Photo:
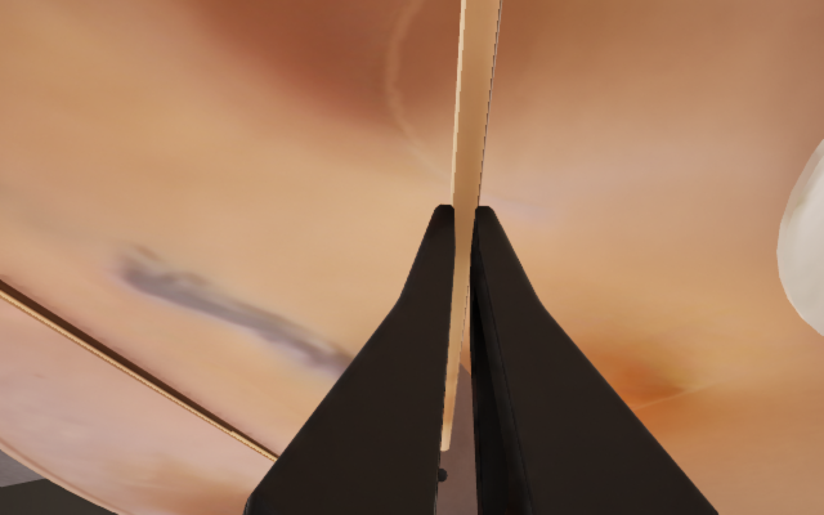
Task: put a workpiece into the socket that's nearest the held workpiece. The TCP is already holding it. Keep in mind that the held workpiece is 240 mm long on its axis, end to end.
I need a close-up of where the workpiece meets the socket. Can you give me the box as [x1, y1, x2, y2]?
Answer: [390, 385, 520, 515]
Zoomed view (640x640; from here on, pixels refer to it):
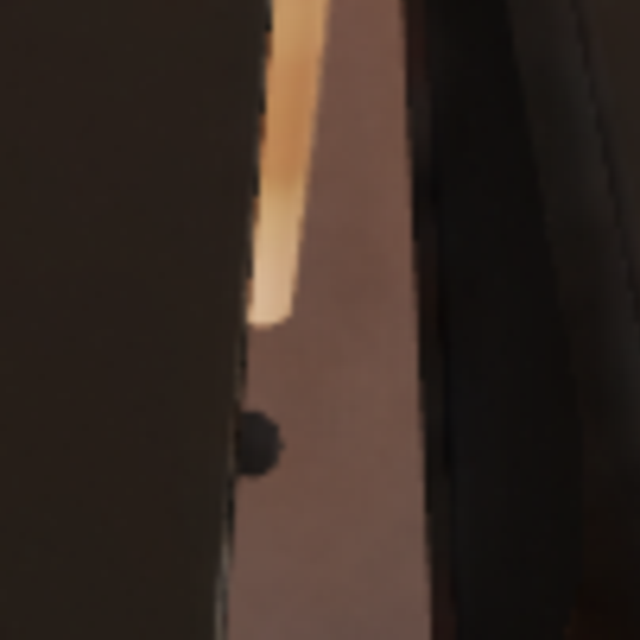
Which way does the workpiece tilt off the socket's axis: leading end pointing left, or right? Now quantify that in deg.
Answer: Right, 1°
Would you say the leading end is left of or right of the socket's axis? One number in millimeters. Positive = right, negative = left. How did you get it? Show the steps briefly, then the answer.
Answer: Leading end at (265, 296), socket at (246, 443)
Gap along the axis ≈ 25.0 mm
Pushed straight in, it lands at (248, 438)
Its miss has a component of 0.8 px right
Scale that way ≈ 13.99 px/mm
Offset = 0.8 / 13.99 = 0.1 mm
So: +0.1
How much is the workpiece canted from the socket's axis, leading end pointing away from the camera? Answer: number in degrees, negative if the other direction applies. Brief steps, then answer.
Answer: If it were straight, the workpiece would be seen about 24° from end-on
It's seen about 20° from end-on
Its tail end leans 24 - 20 = 4° toward the camera, so its leading end points away from the camera
So: +4
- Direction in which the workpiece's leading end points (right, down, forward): [0.01, 0.56, 0.83]
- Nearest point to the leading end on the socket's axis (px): (263, 301)
